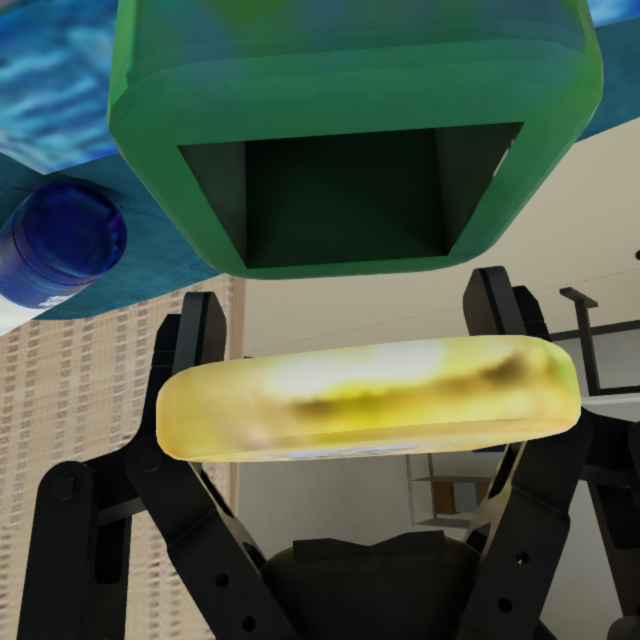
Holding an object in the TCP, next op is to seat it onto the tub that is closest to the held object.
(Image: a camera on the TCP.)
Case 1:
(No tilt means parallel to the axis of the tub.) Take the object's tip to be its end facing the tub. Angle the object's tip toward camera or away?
toward
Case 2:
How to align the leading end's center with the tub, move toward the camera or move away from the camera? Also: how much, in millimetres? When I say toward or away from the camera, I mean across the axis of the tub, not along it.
Toward, 27.4 mm
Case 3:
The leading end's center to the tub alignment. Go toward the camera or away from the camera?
Toward
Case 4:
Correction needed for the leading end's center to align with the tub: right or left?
Right
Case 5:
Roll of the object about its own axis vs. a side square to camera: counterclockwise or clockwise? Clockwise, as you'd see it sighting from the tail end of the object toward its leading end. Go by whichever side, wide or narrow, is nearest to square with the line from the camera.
Clockwise
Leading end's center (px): (354,383)
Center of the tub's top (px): (349,221)
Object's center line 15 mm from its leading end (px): (359,450)
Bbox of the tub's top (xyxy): [85, 77, 632, 286]
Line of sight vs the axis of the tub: 67.1 degrees
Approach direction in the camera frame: [-0.05, -0.98, 0.22]
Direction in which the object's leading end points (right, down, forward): [-0.05, -0.96, 0.28]
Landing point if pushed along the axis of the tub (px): (347,266)
